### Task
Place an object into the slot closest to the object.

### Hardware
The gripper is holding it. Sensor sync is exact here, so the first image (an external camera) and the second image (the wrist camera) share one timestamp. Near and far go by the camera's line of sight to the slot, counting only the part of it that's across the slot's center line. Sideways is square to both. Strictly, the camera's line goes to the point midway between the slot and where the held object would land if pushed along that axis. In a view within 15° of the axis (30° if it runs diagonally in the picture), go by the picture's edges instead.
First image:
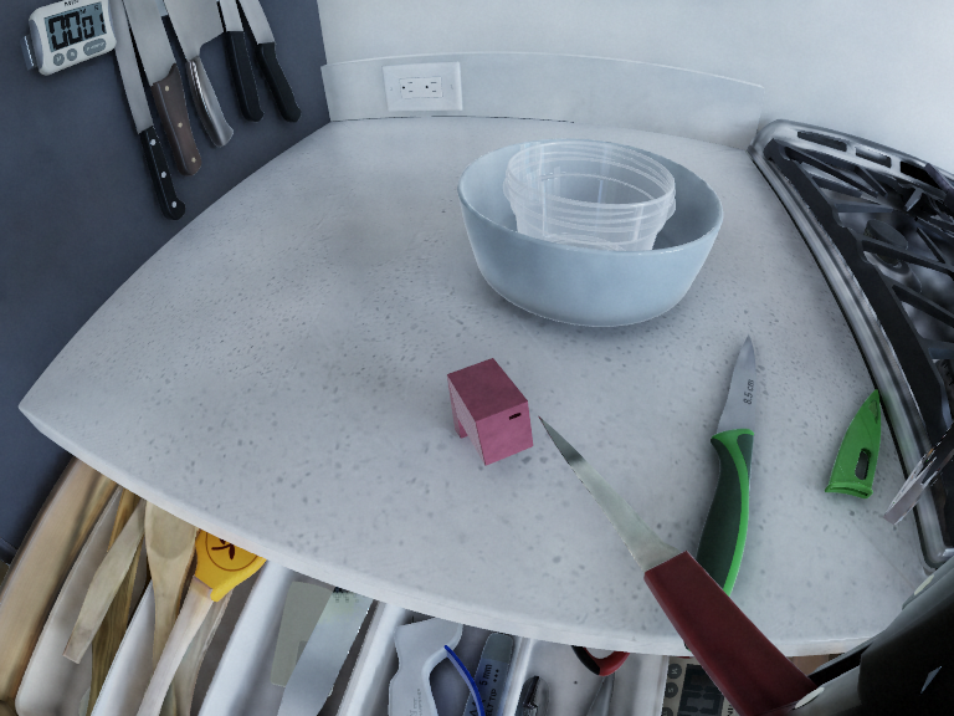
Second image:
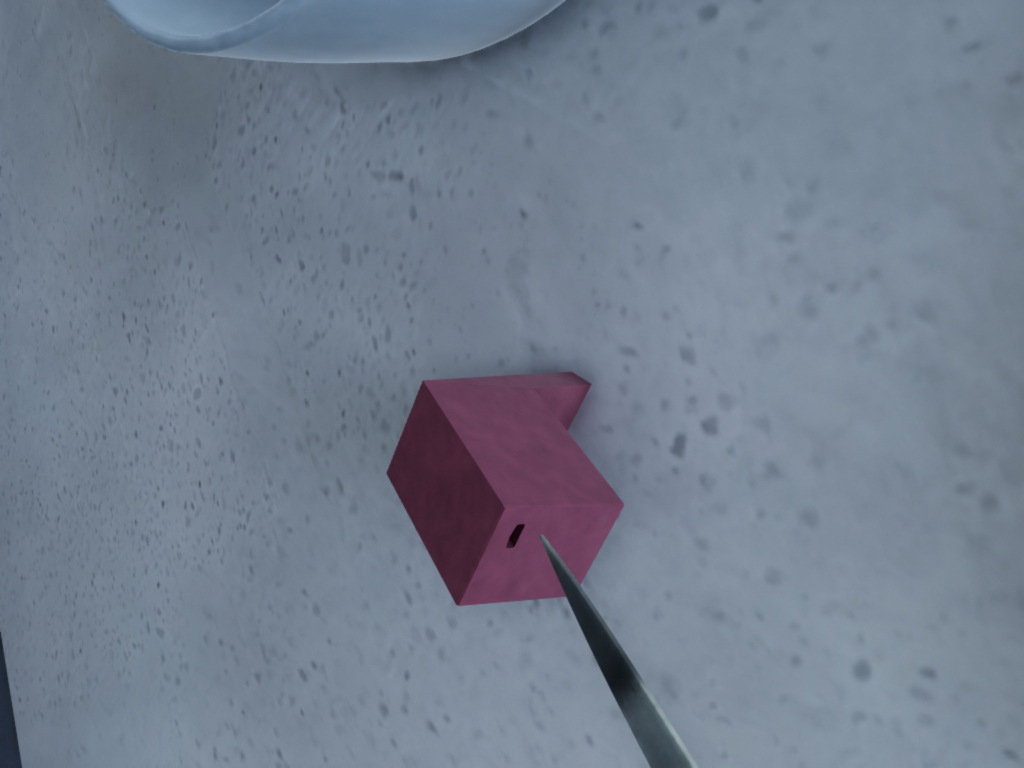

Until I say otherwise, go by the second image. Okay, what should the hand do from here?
Tilt the object's tail end 4° right and 3° away from the camera, pivoting on its leading end. Move the object 3.7 mm left and 6.2 mm away from the camera. Then slide it straight in.
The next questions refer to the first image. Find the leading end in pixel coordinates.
(538, 416)
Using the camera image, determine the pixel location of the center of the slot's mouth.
(515, 415)
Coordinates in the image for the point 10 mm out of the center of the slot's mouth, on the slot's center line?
(526, 430)
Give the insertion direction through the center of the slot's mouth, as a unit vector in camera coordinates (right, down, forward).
[-0.35, -0.47, 0.81]
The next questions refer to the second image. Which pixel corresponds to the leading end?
(541, 534)
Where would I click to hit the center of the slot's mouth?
(514, 536)
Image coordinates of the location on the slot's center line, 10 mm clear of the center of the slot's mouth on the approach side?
(542, 579)
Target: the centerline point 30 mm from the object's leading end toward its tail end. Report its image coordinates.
(628, 692)
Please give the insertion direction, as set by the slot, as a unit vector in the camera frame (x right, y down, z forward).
[-0.43, -0.57, 0.70]
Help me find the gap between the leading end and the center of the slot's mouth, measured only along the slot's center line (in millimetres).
7.1 mm
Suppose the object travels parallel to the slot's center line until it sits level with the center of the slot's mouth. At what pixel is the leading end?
(521, 504)
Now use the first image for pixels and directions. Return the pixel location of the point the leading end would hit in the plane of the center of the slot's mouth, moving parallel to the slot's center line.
(530, 406)
